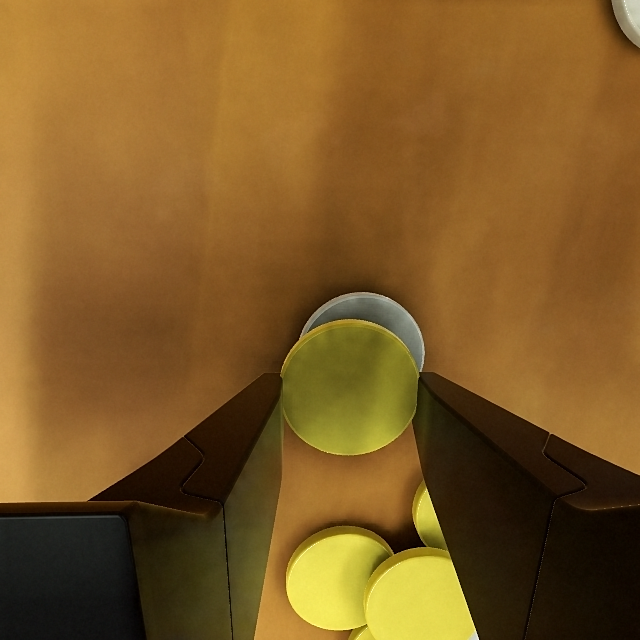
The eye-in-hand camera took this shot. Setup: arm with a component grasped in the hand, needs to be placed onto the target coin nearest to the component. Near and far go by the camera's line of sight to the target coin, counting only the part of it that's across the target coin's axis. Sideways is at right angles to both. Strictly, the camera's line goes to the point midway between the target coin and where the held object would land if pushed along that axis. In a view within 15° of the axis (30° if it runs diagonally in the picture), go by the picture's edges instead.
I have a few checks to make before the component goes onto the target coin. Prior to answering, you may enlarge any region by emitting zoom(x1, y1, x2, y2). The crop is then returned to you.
zoom(210, 180, 500, 470)
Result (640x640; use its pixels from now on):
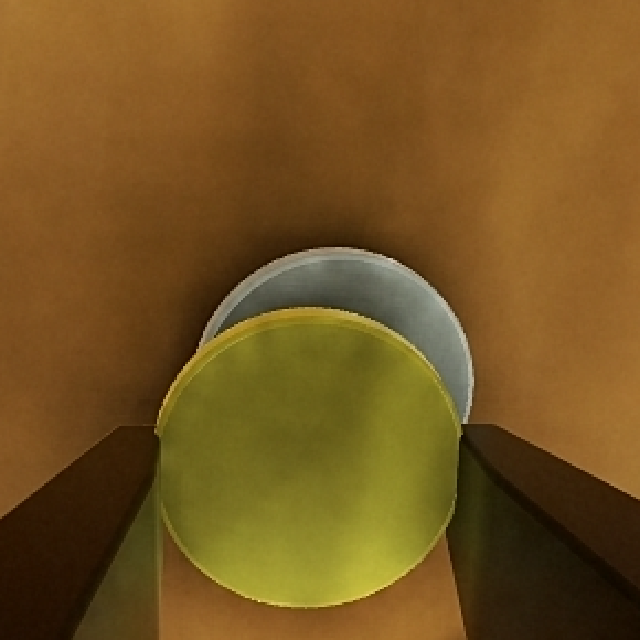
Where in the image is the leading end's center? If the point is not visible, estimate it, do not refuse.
(306, 453)
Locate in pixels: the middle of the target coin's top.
(335, 393)
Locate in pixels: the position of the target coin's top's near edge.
(279, 265)
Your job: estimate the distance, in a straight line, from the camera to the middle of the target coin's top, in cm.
11.5 cm
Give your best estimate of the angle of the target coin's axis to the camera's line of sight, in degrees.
21°
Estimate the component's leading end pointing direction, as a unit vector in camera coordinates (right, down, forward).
[-0.02, -0.26, 0.96]
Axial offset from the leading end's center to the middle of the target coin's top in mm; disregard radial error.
8.6 mm
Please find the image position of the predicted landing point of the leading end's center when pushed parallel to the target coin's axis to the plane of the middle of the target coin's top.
(294, 421)
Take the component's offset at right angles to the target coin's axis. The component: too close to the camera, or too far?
Too far
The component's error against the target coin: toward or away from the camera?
Away
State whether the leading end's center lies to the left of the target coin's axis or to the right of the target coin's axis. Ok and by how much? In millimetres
Left, 5.0 mm
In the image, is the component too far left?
Yes
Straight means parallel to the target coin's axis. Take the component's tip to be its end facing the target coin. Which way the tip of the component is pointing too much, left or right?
It points too much to the right.
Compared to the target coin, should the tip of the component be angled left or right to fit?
Left.
